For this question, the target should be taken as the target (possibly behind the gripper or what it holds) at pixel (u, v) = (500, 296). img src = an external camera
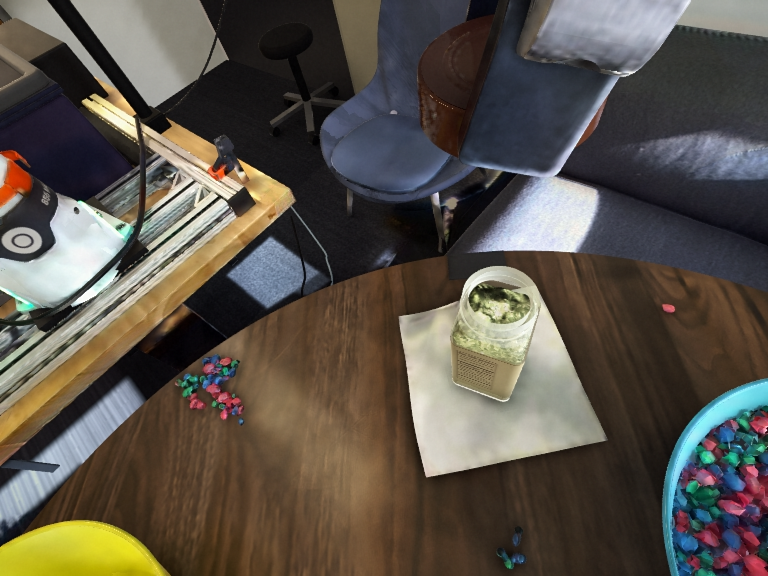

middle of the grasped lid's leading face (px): (505, 106)
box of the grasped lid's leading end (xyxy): [418, 58, 600, 167]
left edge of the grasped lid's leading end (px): (420, 103)
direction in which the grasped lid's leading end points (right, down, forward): [0.14, 0.50, 0.85]
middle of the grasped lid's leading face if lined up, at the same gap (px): (539, 88)

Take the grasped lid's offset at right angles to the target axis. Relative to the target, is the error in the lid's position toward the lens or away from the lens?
Toward the lens

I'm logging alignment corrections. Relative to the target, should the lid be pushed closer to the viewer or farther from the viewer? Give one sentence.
It should be pushed farther from the viewer.

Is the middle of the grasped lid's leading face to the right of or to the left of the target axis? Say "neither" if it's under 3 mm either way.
left

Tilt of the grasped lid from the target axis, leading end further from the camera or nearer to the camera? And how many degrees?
further, 1 degree

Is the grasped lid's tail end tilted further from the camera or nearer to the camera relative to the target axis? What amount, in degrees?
nearer, 1 degree
